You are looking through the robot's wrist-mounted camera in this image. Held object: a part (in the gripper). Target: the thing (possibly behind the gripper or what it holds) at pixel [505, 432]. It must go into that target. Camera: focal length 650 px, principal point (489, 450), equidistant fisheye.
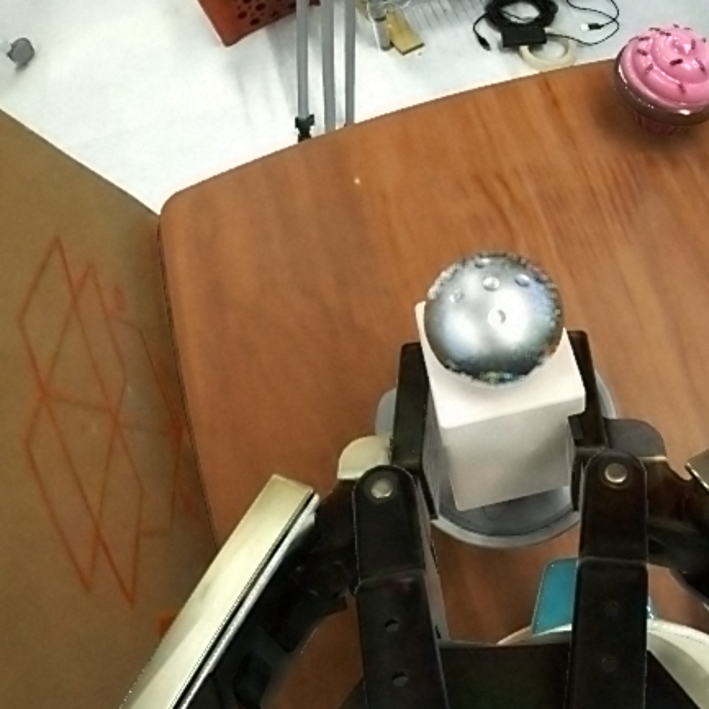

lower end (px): (505, 439)
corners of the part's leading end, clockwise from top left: (432, 397), (550, 370), (582, 483), (457, 513)
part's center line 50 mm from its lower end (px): (497, 359)
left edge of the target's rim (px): (401, 433)
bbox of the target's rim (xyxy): [403, 336, 607, 535]
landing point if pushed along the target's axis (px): (505, 441)
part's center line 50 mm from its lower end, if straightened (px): (505, 394)
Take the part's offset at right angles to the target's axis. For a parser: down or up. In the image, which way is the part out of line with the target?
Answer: down
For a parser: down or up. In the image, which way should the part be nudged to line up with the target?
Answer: up
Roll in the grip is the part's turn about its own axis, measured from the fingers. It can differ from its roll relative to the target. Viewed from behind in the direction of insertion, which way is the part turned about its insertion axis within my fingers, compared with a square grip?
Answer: Anticlockwise
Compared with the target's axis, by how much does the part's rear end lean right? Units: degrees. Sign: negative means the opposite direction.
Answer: -2
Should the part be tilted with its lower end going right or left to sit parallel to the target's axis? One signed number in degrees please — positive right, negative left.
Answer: -2
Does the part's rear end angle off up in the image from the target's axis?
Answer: yes
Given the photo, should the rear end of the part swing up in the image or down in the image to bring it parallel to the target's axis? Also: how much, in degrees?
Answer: down, 9 degrees
